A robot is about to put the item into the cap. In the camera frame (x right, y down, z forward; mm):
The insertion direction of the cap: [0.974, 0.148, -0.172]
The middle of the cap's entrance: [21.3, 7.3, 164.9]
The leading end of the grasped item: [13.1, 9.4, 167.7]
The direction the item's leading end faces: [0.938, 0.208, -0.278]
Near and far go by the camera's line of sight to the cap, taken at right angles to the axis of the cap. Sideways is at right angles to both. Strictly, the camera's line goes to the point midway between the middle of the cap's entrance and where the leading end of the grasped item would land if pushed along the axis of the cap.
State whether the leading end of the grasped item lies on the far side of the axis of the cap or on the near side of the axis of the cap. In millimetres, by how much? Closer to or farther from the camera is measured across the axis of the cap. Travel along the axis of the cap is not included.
1.6 mm to the far side

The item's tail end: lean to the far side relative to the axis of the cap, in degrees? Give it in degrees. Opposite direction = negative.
+6

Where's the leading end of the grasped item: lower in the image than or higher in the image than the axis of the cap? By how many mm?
3.3 mm lower

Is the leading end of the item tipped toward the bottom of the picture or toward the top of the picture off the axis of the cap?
down
